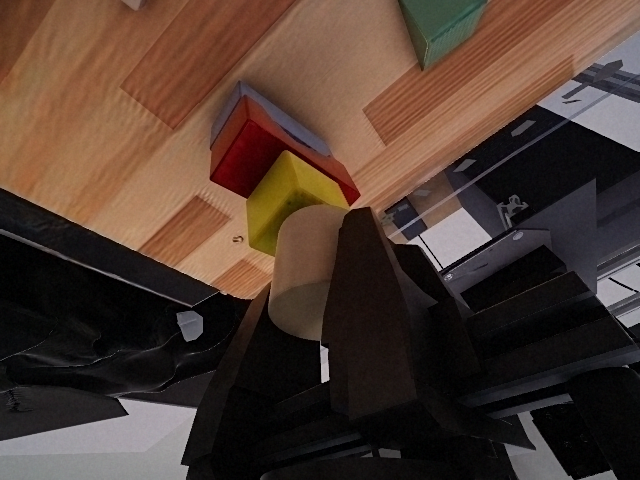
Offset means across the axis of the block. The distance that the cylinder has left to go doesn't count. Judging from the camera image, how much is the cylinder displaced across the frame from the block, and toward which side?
6 mm toward the right
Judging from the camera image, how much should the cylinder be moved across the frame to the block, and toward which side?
6 mm toward the left
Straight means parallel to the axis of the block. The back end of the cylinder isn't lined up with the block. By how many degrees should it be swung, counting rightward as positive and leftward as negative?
+12°
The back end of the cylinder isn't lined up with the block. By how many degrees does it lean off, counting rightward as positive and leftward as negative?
-12°
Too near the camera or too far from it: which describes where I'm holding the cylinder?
Too near the camera.
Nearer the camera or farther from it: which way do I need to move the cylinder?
Farther from it.
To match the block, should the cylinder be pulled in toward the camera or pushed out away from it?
Pushed out
